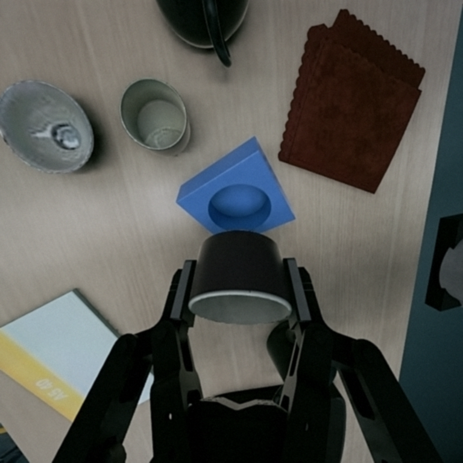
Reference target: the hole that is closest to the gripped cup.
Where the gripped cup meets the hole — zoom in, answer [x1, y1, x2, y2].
[100, 100, 340, 340]
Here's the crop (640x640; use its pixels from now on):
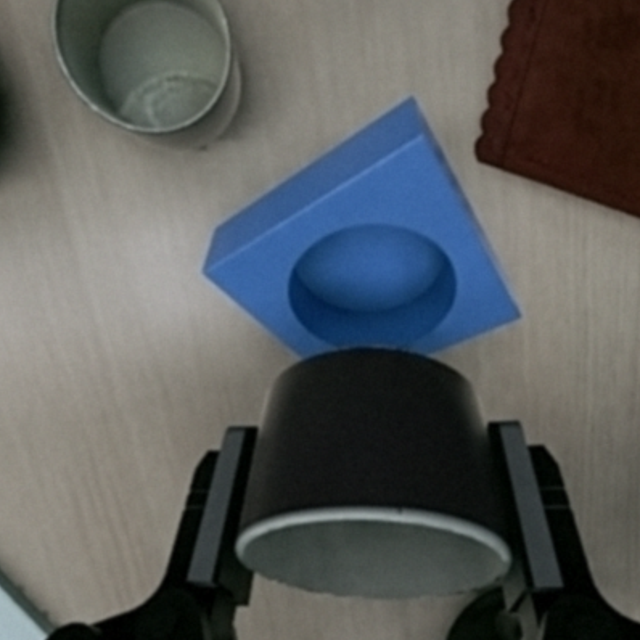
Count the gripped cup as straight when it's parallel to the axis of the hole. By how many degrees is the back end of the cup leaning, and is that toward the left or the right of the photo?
3°, toward the left.
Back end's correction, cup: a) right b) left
a
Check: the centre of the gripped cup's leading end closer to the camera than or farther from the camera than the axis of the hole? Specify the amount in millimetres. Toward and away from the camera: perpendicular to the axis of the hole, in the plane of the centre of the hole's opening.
Closer, 9.2 mm
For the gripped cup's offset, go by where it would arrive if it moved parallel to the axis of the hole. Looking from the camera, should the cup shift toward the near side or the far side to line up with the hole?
Far side
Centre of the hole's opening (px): (372,296)
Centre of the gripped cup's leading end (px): (371,409)
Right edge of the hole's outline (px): (457,290)
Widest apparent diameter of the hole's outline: 169 px
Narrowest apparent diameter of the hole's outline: 127 px
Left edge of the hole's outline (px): (288,301)
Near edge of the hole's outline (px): (368,223)
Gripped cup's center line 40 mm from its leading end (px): (368,565)
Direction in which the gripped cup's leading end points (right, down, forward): [0.05, -0.76, 0.65]
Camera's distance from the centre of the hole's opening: 17.0 cm
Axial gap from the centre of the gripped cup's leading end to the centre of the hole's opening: 55.3 mm
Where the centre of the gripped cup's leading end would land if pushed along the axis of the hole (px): (365,277)
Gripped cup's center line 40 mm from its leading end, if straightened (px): (379,564)
